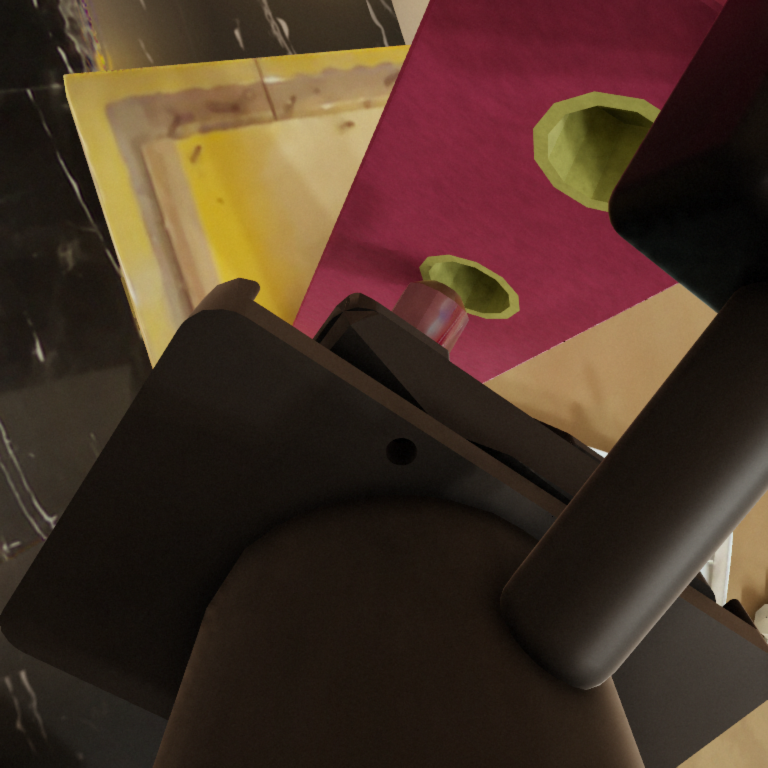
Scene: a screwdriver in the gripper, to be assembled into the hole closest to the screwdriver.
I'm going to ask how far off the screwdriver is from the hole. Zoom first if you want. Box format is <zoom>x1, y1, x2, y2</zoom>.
<zoom>350, 180, 560, 390</zoom>
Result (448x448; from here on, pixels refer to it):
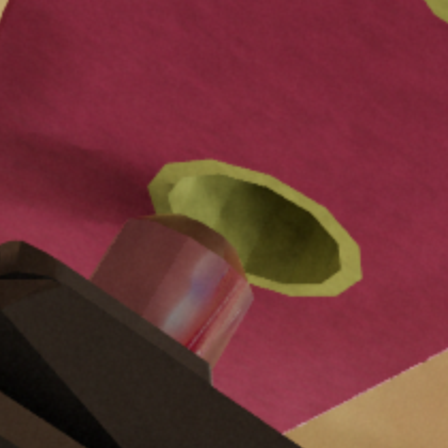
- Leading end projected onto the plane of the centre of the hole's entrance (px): (214, 211)

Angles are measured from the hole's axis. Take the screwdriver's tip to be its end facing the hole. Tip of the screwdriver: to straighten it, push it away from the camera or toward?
Away
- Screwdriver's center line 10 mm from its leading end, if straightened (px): (171, 298)
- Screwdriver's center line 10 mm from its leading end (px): (165, 298)
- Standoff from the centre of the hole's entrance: 4 mm
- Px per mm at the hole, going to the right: 7.2

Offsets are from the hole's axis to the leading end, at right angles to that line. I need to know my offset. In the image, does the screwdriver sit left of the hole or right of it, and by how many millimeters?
Left of it, 6 mm

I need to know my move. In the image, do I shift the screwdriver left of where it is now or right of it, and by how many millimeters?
Right of it, 6 mm
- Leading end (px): (201, 238)

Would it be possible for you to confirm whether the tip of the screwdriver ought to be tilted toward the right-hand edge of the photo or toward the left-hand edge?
It ought to be tilted toward the left-hand edge.

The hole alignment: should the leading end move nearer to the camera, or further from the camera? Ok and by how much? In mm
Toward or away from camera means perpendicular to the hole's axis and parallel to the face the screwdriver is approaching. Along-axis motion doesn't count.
0 mm
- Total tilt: 9°
